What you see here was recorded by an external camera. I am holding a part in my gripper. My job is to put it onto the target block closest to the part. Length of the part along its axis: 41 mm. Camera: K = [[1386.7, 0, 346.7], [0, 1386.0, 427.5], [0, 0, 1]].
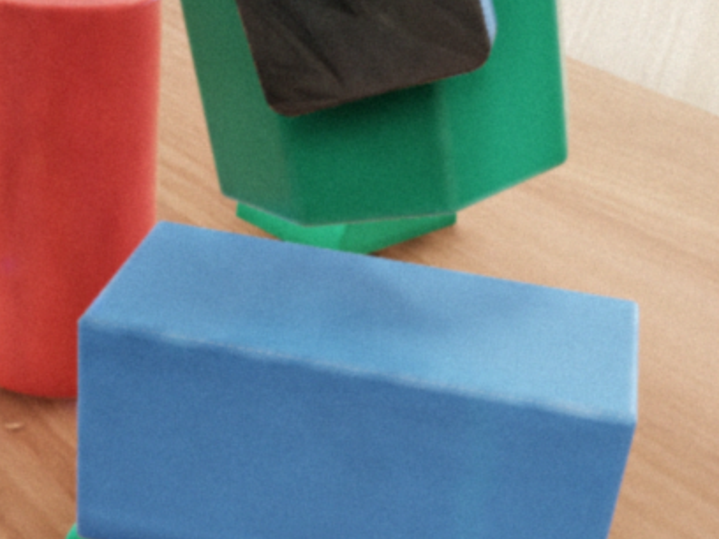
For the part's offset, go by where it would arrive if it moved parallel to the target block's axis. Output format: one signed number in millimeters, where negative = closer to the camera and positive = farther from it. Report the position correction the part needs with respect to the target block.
-7

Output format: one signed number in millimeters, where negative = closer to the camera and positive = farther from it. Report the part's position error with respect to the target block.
7

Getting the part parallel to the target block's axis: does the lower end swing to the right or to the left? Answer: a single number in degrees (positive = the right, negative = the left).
-14
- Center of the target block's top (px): (373, 307)
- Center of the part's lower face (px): (398, 156)
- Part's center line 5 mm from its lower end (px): (392, 112)
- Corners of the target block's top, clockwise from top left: (157, 216), (642, 297), (639, 419), (72, 318)
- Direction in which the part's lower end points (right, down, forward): [0.15, 0.85, 0.50]
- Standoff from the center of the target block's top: 15 mm
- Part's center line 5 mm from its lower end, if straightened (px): (404, 112)
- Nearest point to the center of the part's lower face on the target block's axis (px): (389, 177)
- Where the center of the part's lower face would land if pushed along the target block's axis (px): (383, 282)
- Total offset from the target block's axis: 7 mm
